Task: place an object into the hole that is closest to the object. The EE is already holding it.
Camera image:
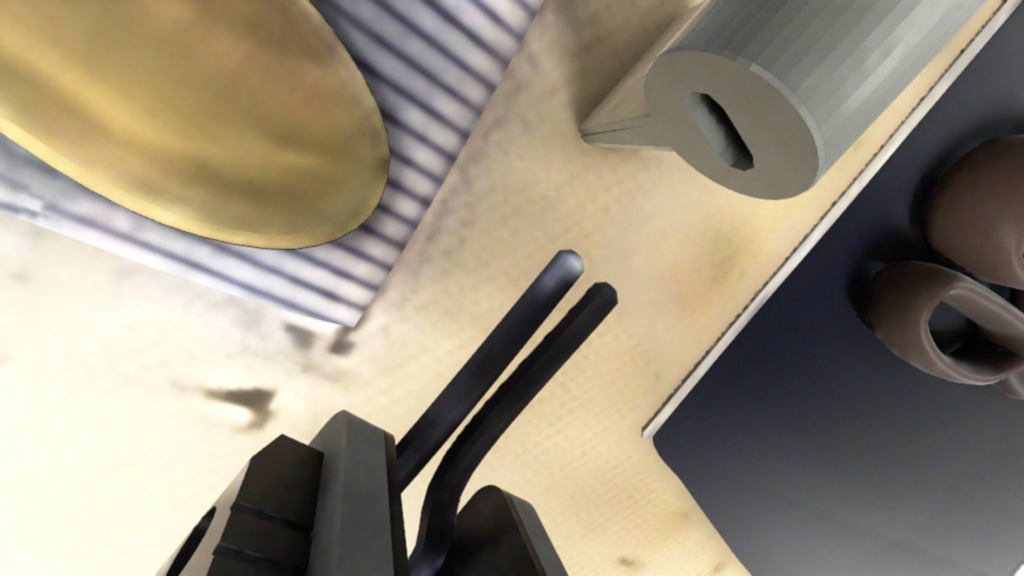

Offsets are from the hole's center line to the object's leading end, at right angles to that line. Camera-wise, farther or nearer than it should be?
Nearer
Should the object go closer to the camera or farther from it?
Farther
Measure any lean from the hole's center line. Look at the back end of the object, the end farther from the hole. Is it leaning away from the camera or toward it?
Toward it
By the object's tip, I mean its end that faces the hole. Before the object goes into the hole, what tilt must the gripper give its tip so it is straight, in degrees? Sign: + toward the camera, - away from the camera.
+4°
